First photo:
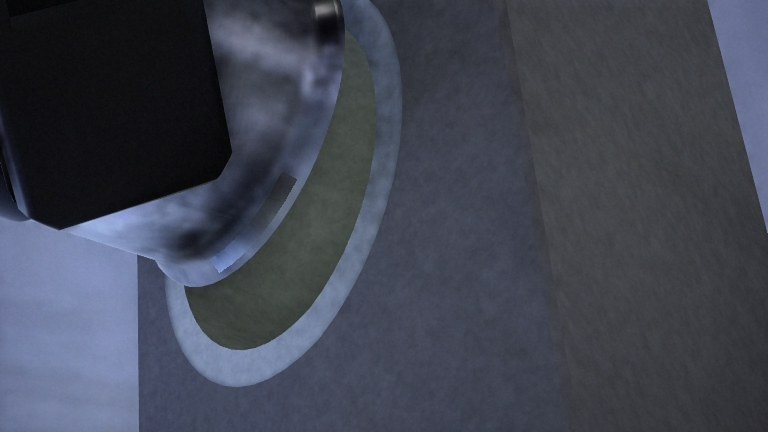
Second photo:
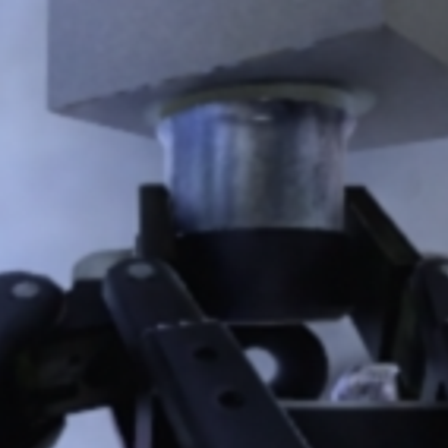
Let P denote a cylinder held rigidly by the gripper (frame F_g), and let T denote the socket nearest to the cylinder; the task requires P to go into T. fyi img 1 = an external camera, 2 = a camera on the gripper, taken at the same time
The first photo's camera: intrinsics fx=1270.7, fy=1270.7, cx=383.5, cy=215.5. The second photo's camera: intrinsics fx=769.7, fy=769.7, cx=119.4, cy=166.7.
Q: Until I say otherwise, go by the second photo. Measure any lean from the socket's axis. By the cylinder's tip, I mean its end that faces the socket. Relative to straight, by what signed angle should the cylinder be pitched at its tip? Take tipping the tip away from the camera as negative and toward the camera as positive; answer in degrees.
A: +4°

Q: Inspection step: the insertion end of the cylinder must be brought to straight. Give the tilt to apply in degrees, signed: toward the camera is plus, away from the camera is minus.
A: 4°

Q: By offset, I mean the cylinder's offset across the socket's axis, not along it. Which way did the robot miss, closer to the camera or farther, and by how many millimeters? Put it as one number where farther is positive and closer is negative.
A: -6.1 mm

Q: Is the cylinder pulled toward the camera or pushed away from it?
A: pulled

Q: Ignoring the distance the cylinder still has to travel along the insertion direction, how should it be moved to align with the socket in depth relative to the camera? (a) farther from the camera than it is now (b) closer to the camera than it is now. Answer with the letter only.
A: a
